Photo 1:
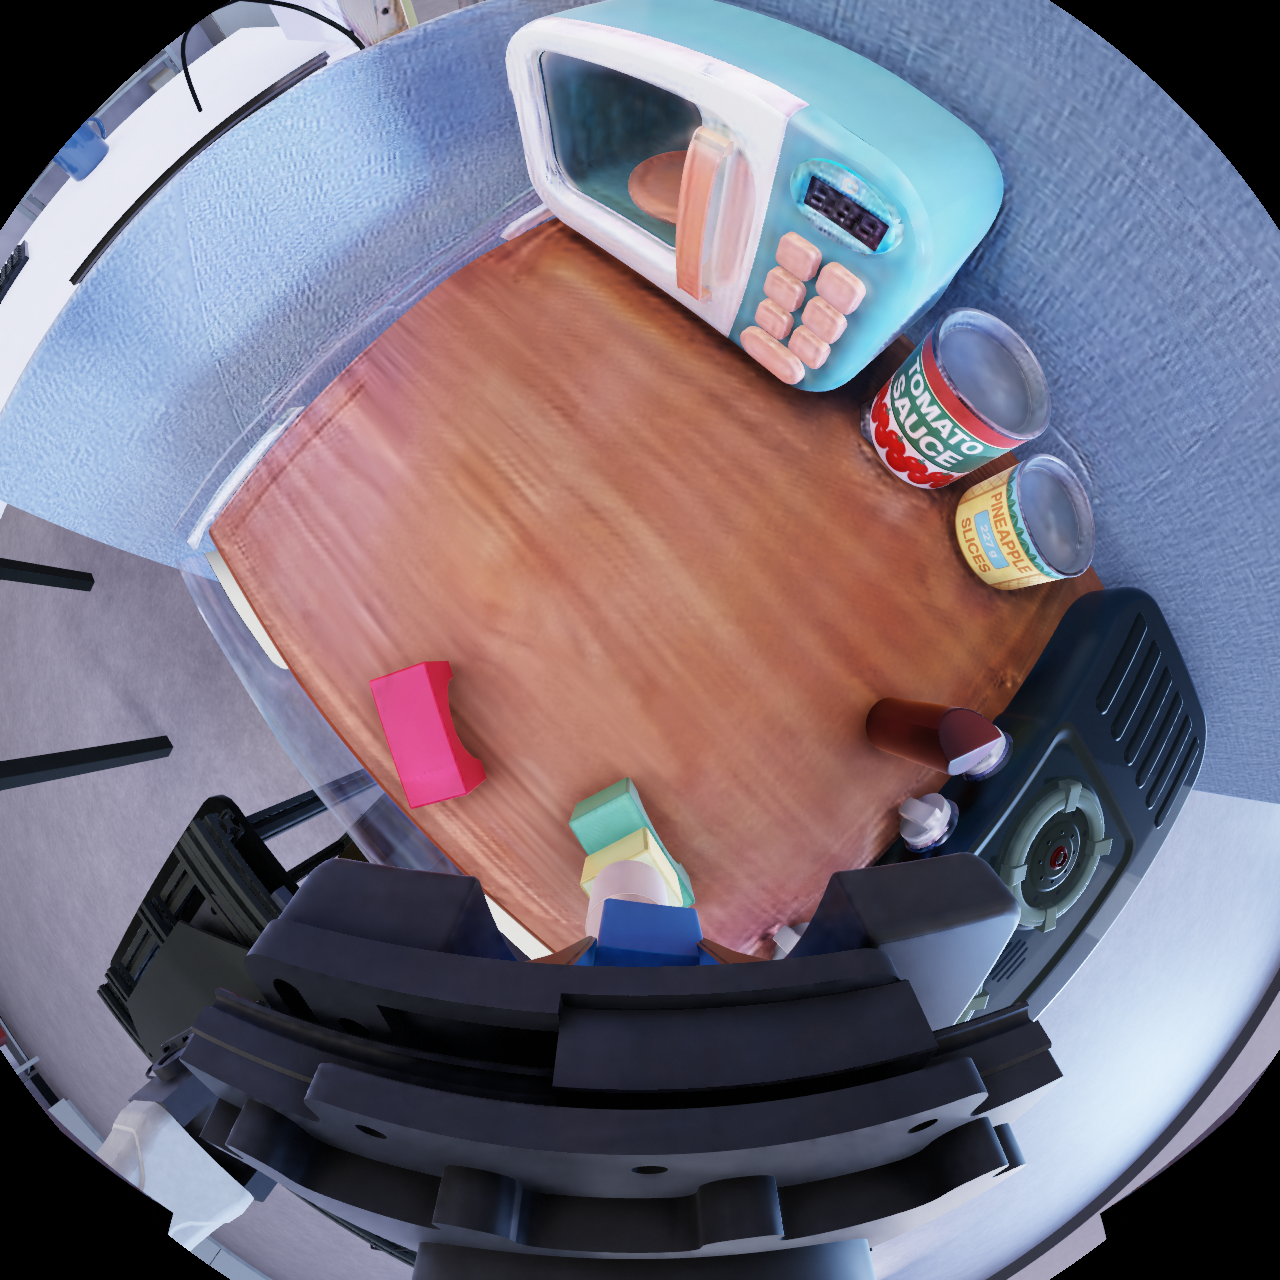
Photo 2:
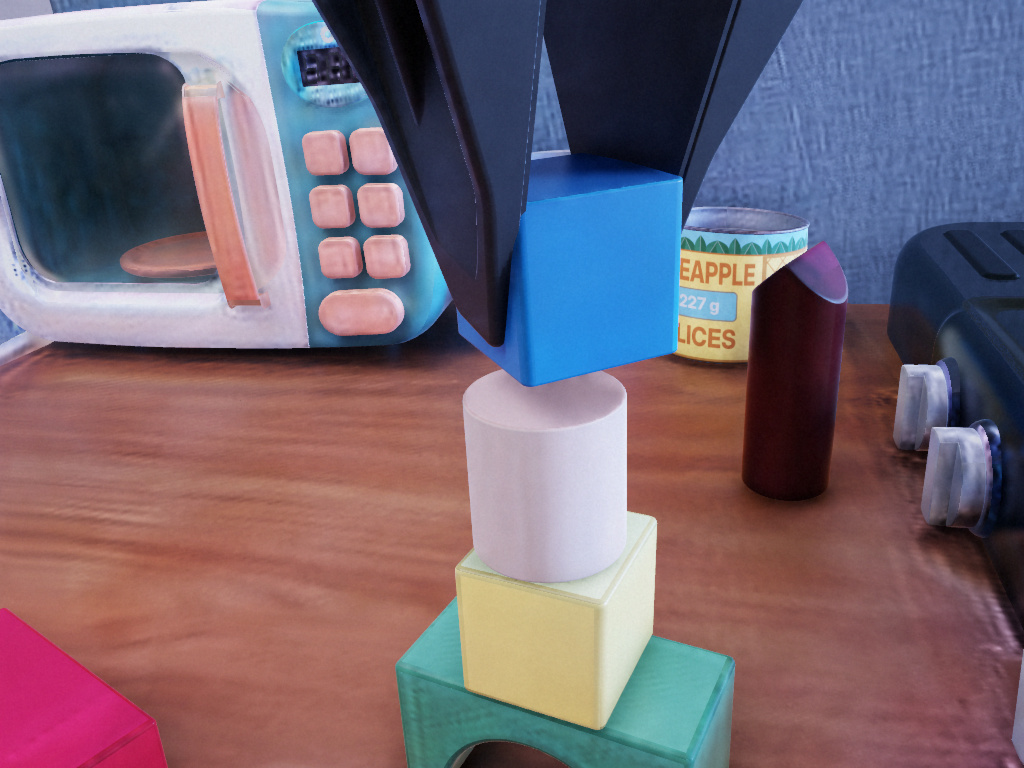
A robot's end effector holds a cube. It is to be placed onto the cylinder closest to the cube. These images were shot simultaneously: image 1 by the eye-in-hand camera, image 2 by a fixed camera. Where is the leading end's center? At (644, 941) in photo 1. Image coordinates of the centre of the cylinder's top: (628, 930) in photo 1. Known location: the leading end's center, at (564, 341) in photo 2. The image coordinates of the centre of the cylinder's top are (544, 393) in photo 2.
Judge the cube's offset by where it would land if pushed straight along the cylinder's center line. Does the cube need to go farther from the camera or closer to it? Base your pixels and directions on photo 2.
Closer to the camera, by 3.3 mm.

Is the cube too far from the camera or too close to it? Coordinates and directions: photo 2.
Too far from the camera, by 3.3 mm.

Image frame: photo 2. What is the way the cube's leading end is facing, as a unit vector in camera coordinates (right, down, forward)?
[0.05, 0.91, 0.41]

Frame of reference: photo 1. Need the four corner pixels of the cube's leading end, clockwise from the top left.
(604, 896), (697, 908), (680, 980), (592, 970)

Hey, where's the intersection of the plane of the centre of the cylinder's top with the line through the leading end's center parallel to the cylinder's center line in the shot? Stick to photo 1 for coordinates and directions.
(643, 929)

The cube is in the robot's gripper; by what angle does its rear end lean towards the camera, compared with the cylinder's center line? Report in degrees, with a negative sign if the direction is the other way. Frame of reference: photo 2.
+1

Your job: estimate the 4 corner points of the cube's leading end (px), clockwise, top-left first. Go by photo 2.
(455, 332), (595, 303), (682, 352), (525, 389)

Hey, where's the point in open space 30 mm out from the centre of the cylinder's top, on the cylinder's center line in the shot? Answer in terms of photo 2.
(537, 223)

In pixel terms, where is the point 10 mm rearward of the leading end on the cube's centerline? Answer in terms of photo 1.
(644, 957)

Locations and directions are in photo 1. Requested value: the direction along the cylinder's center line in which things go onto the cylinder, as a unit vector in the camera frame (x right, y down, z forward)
[-0.02, 0.03, 1.00]

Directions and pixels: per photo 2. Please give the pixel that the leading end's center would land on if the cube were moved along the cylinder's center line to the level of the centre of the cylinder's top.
(565, 384)

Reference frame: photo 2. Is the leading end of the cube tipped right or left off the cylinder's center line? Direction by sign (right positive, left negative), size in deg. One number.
0

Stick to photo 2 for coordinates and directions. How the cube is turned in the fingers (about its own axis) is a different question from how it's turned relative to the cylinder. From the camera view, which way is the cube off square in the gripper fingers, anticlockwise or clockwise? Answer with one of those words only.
clockwise

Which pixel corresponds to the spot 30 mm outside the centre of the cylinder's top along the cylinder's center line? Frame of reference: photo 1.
(627, 980)

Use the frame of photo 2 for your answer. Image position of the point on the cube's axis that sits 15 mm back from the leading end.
(562, 258)

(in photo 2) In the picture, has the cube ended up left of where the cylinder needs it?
No

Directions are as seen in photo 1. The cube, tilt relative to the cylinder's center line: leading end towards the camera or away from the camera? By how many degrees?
1 degree towards
